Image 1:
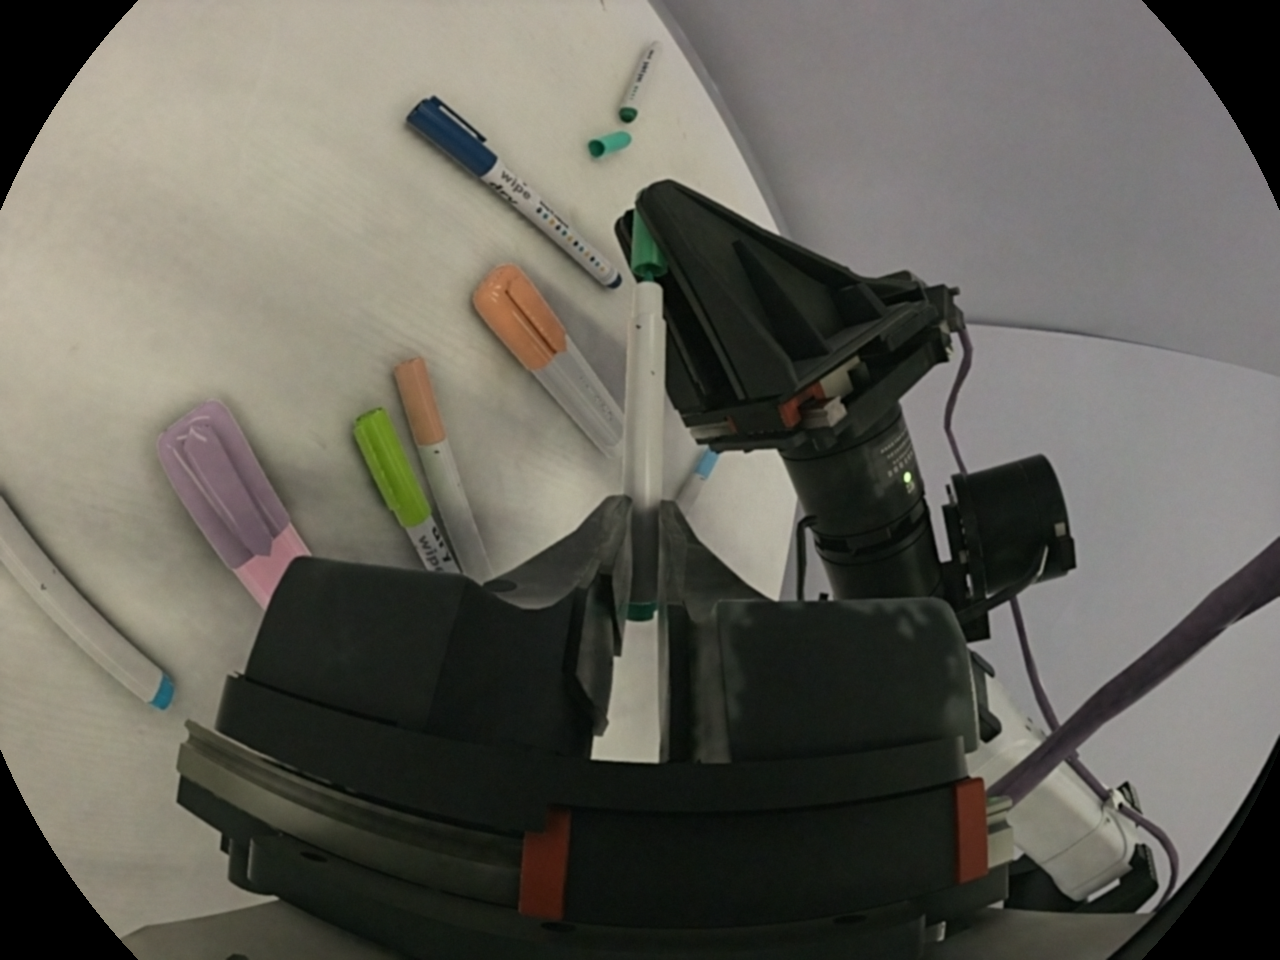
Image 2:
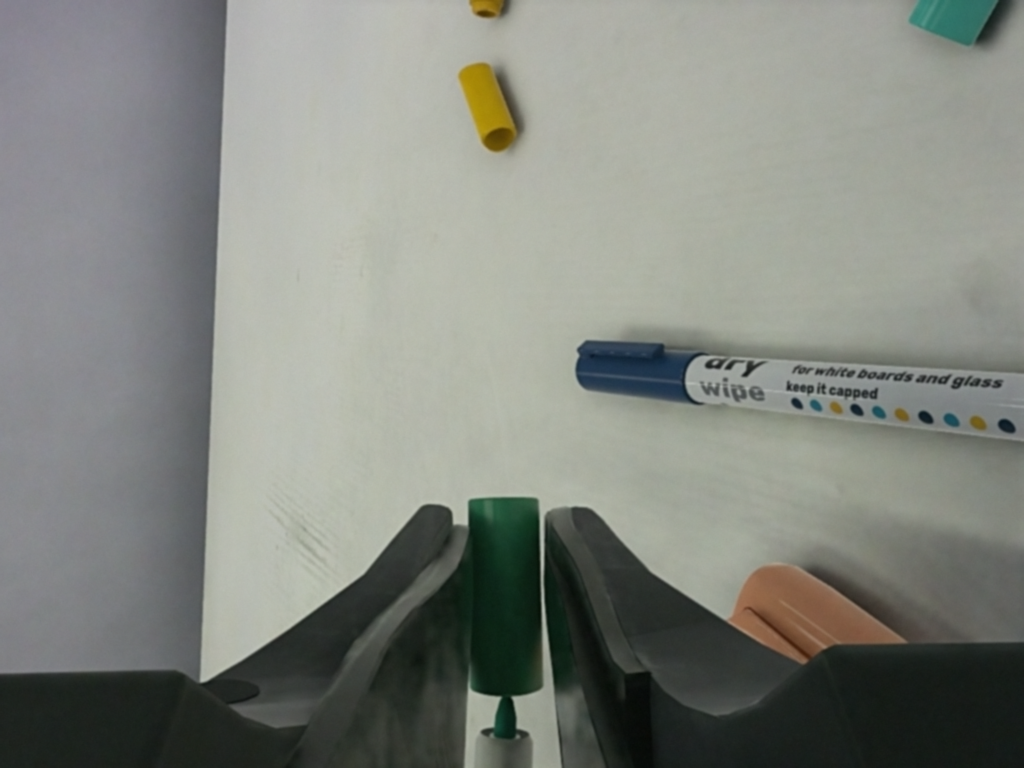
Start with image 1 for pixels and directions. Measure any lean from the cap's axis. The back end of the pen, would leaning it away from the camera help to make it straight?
Yes

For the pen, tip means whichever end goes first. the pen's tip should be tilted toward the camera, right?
yes
